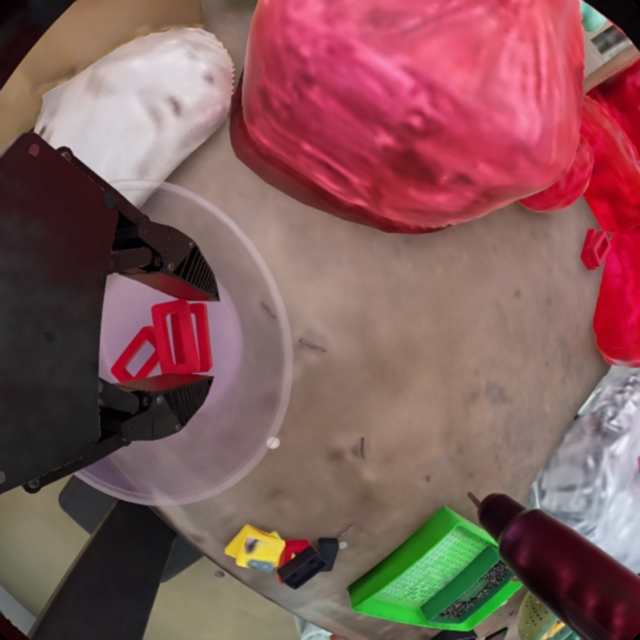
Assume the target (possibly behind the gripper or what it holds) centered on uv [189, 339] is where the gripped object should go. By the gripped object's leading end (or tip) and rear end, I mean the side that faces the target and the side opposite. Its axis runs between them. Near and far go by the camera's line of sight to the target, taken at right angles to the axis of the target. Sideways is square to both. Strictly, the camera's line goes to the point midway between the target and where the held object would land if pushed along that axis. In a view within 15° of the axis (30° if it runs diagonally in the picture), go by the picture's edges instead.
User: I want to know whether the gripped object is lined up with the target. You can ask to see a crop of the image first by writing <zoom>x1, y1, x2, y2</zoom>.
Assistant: <zoom>60, 260, 210, 410</zoom>
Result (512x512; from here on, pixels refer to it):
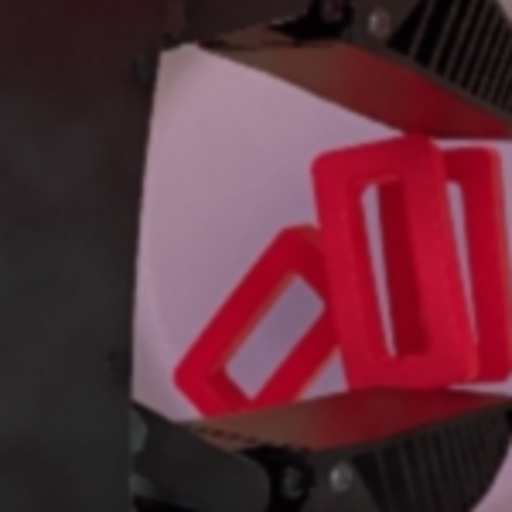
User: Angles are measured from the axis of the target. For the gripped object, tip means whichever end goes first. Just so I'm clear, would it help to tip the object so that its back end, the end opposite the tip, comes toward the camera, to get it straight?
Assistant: No
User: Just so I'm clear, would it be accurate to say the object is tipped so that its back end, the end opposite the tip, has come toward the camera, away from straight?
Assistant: Yes
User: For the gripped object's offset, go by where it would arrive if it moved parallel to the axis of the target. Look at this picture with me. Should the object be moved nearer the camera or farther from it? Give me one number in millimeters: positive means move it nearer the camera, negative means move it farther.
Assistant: +6.1 mm
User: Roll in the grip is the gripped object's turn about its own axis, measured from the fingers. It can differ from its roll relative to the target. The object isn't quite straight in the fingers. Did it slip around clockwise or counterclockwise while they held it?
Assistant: It slipped around counterclockwise, 15 degrees.
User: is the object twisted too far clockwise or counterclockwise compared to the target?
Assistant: counterclockwise
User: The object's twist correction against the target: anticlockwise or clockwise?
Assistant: The twist correction is clockwise.
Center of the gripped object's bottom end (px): [401, 268]
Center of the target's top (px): [440, 269]
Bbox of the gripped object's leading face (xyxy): [327, 137, 483, 399]
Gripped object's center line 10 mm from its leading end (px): [386, 267]
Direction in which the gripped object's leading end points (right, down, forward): [-0.17, 0.08, 0.98]
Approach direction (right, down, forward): [-0.15, -0.06, 0.99]
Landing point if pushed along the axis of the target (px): [407, 266]
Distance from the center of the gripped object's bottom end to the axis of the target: 6.9 mm
